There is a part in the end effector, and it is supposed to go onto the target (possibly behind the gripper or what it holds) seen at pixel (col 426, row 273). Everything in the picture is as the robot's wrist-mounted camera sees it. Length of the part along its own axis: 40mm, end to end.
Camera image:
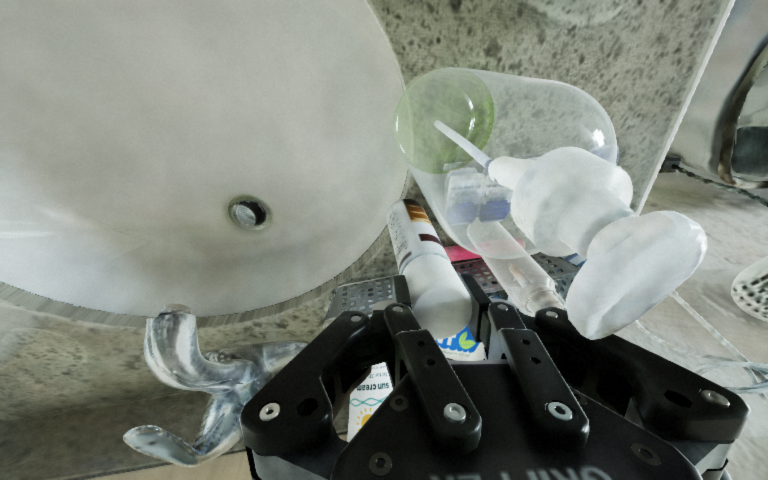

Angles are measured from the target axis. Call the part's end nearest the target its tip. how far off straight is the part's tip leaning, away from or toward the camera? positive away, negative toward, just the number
+17°
